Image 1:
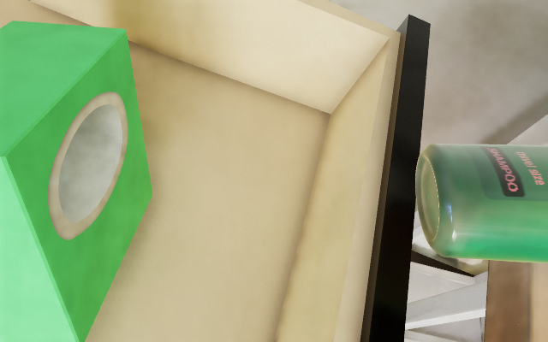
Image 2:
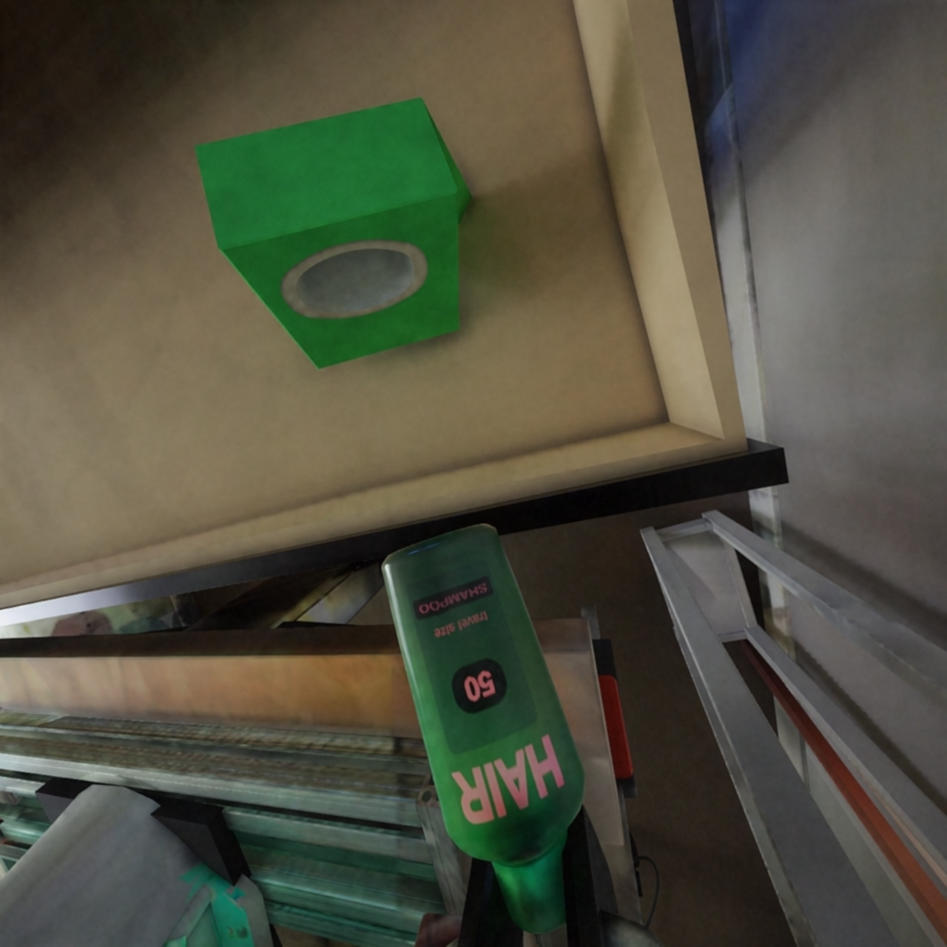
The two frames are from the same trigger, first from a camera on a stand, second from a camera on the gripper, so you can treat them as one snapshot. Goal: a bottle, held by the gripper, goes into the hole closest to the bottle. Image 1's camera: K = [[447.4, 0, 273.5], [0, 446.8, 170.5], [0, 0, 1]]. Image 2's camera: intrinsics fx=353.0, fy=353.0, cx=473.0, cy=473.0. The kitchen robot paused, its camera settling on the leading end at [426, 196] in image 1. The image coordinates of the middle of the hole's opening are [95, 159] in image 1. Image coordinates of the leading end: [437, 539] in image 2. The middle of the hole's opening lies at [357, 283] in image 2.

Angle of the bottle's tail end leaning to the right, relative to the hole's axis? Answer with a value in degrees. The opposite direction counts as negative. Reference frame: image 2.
-0.2

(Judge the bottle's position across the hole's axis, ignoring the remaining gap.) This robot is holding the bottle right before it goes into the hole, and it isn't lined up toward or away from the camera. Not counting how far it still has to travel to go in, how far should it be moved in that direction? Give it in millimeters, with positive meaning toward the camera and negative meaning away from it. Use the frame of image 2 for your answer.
+3.0 mm

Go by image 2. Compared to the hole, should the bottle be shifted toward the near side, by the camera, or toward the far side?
Toward the near side, 3.0 mm.

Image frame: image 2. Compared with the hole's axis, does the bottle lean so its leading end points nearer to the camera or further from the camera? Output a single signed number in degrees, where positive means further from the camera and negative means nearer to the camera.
4.0

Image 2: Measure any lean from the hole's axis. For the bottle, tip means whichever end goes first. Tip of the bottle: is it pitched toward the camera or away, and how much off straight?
Away, 4.0°
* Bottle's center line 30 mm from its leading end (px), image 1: [529, 200]
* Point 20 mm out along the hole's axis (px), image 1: [158, 165]
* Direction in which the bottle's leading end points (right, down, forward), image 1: [-1.00, -0.03, 0.08]
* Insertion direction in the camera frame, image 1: [-1.00, -0.09, 0.04]
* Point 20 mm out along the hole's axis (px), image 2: [371, 327]
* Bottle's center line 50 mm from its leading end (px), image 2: [485, 696]
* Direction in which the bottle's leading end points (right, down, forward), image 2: [-0.32, -0.92, 0.24]
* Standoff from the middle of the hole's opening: 102.0 mm
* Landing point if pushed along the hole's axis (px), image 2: [359, 288]
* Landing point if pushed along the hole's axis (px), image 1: [96, 167]
